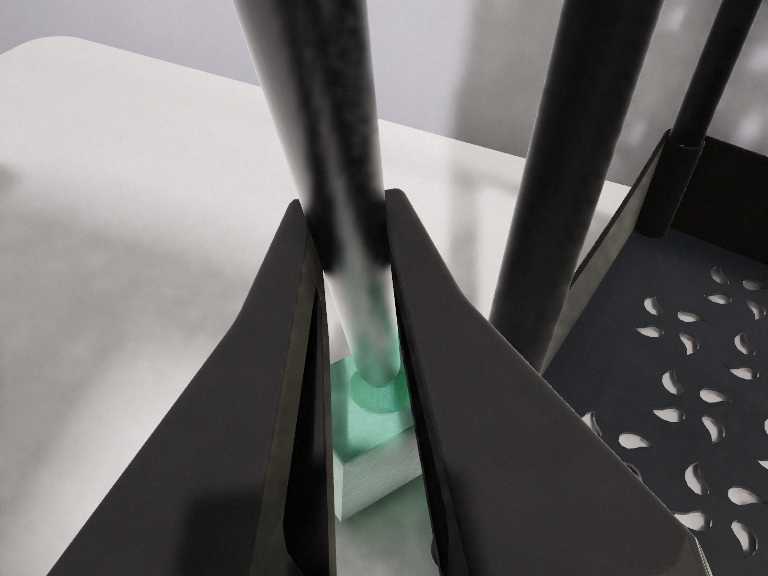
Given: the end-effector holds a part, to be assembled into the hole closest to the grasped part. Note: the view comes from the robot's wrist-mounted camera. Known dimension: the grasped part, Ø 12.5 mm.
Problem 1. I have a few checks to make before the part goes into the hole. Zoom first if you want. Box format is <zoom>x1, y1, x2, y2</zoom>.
<zoom>300, 220, 510, 430</zoom>
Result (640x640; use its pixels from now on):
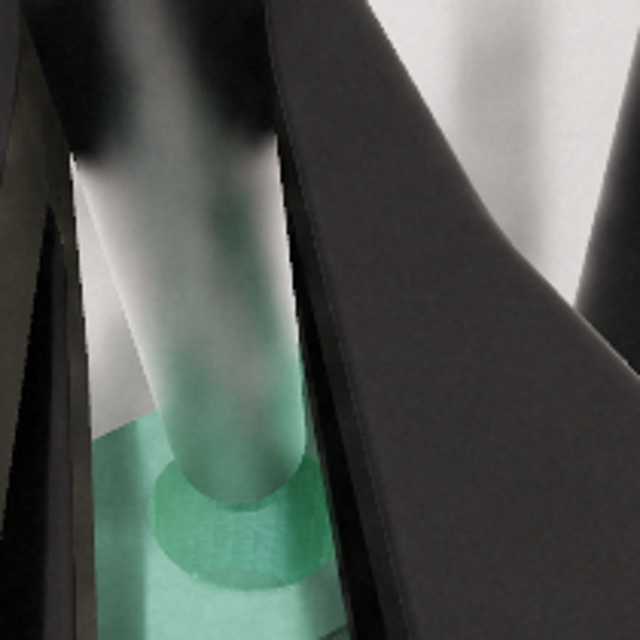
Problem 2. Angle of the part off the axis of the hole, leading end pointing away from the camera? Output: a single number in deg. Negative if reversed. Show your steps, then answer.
If it were straight, the part would be seen about 41° from end-on
It's seen about 14° from end-on
Its upper end leans 41 - 14 = 27° closer to the camera, so its leading end points farther from the camera
So: 27
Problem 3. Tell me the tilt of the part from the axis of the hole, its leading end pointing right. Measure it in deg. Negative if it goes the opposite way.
4
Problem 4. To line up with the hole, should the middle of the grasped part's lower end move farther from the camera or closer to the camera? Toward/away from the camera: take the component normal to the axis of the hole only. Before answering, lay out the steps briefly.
Leading end at (238, 439), hole at (247, 511)
Gap along the axis ≈ 3.6 mm
Pushed straight in, it lands at (236, 464)
Its miss has a component of 46.1 px farther from the camera
Scale that way ≈ 8.27 px/mm
Offset = 46.1 / 8.27 = 5.6 mm
So: closer
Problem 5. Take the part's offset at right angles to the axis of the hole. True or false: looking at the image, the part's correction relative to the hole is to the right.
True
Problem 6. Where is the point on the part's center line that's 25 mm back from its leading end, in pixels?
(223, 365)
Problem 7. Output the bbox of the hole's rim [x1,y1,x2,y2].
[149, 436, 345, 590]
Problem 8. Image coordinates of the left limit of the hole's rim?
(148, 502)
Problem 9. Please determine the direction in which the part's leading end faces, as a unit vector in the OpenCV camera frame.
[0.04, 0.35, 0.94]
